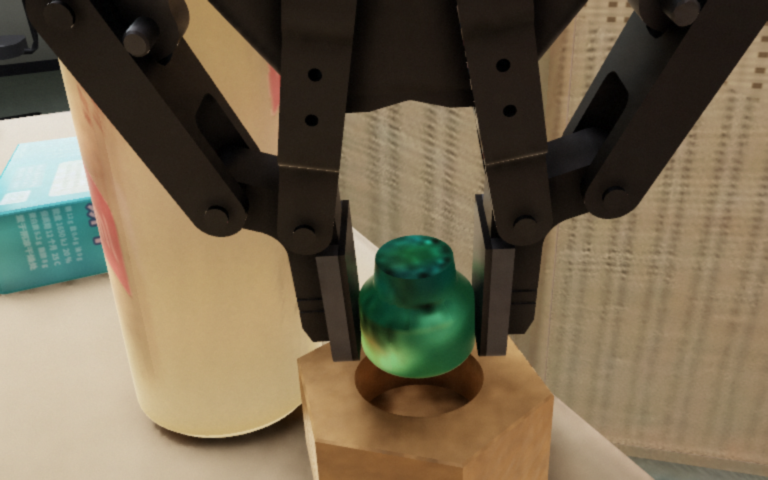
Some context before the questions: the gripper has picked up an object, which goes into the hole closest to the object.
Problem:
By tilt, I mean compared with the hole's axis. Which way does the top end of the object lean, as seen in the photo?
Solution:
Left
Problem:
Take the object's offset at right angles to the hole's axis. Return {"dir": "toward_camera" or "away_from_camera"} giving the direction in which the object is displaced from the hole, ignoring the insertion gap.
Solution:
{"dir": "away_from_camera"}
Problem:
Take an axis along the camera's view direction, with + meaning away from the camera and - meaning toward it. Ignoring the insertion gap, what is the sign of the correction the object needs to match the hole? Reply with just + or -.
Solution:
-
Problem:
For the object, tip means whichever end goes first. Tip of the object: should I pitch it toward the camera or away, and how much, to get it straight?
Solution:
Toward, 8°
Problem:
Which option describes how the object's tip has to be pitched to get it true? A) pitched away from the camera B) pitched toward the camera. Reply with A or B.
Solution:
B
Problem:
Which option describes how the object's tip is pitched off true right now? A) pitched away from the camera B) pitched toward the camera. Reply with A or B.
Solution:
A
